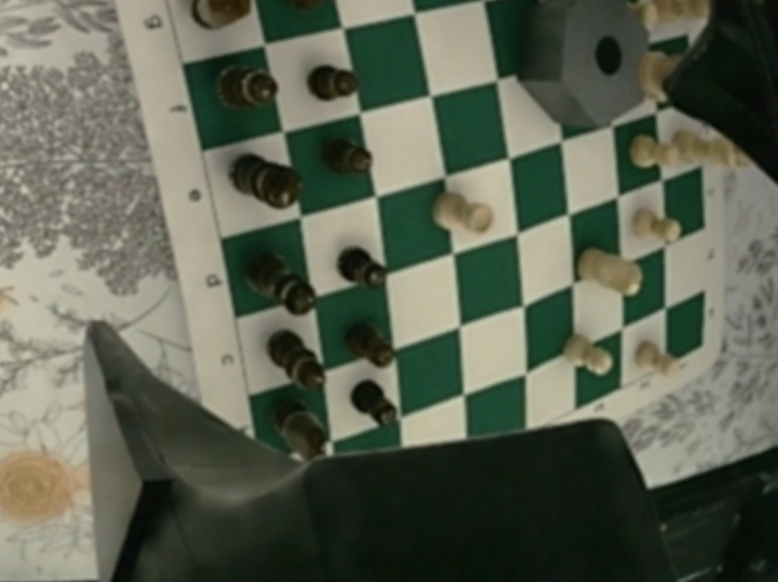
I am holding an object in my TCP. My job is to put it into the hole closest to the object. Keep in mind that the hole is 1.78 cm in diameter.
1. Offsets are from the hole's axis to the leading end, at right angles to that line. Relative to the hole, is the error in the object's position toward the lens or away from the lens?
Toward the lens
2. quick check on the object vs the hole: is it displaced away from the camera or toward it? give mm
toward the camera, 3 mm
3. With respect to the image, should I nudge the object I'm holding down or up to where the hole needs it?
up
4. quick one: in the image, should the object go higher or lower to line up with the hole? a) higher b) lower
a
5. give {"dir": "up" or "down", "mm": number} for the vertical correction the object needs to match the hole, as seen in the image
{"dir": "up", "mm": 7}
